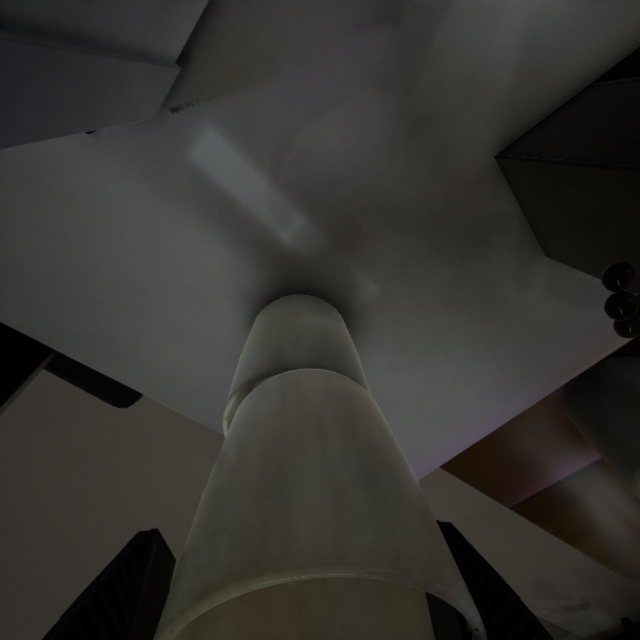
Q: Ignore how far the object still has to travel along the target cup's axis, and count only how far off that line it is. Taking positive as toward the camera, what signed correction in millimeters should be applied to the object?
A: -19.3 mm

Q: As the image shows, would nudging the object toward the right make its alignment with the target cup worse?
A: Yes

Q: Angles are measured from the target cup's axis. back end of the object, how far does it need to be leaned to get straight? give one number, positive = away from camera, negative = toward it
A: +8°

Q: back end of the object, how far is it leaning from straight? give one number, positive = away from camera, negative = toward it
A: -8°
